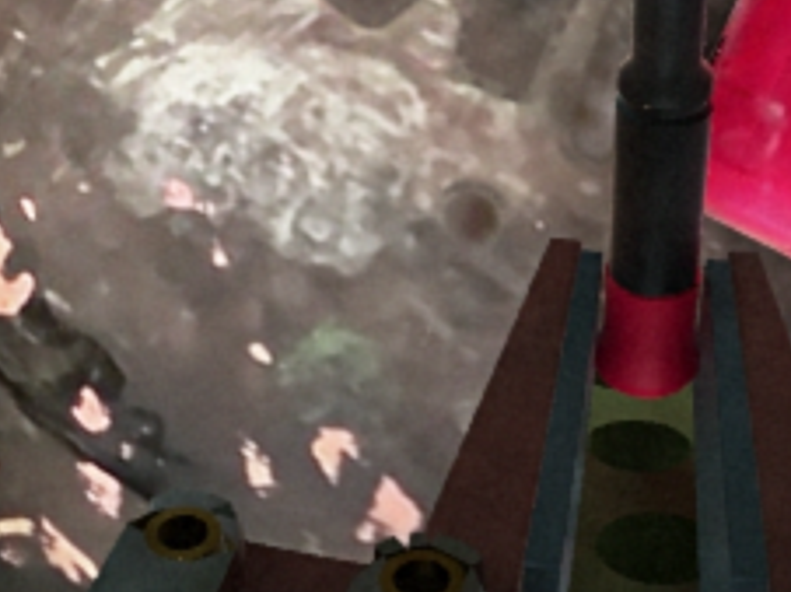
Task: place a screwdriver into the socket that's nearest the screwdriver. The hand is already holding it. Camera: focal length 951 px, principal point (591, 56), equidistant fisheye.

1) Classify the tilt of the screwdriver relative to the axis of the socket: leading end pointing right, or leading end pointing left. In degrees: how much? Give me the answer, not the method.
0°
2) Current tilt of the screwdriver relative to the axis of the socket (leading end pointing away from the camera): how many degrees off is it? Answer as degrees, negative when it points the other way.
18
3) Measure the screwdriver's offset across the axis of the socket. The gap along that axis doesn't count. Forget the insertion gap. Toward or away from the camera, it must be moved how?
Away from the camera
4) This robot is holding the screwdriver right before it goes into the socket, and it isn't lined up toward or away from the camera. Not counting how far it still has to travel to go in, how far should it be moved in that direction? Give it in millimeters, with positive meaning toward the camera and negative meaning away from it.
-7.7 mm
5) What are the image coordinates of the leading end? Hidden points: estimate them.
(646, 362)
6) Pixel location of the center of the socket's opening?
(638, 444)
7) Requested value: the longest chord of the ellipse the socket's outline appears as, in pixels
107 px
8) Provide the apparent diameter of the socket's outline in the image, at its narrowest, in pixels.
52 px
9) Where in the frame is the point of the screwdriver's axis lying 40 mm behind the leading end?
(664, 94)
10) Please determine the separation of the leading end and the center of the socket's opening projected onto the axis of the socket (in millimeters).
17.2 mm
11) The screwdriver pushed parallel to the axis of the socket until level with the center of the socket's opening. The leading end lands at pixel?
(637, 471)
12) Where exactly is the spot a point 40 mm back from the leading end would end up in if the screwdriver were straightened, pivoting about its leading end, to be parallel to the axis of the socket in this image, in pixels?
(667, 63)
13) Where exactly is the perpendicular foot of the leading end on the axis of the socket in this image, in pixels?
(647, 340)
